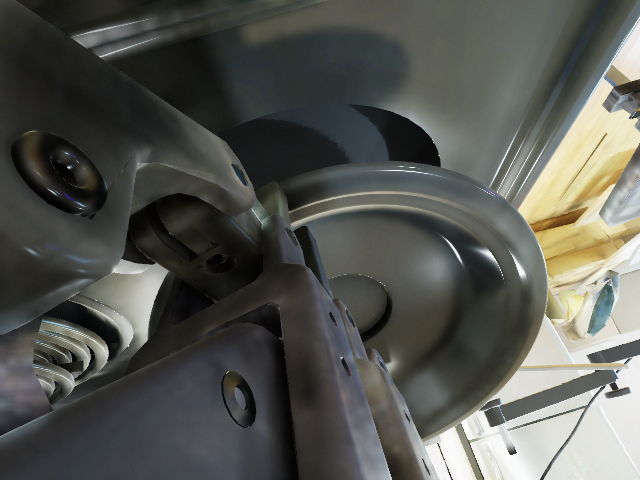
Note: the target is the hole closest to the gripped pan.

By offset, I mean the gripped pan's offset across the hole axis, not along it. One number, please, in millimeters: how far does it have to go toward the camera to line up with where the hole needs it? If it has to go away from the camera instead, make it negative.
+11 mm
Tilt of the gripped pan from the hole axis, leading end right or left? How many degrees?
Right, 1 deg
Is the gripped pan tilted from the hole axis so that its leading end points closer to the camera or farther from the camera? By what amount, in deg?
Farther, 27 deg
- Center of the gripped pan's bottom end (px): (343, 307)
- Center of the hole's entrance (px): (302, 223)
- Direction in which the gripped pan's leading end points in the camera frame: [-0.16, -0.52, 0.84]
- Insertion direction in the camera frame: [-0.26, -0.83, 0.50]
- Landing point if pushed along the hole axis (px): (318, 228)
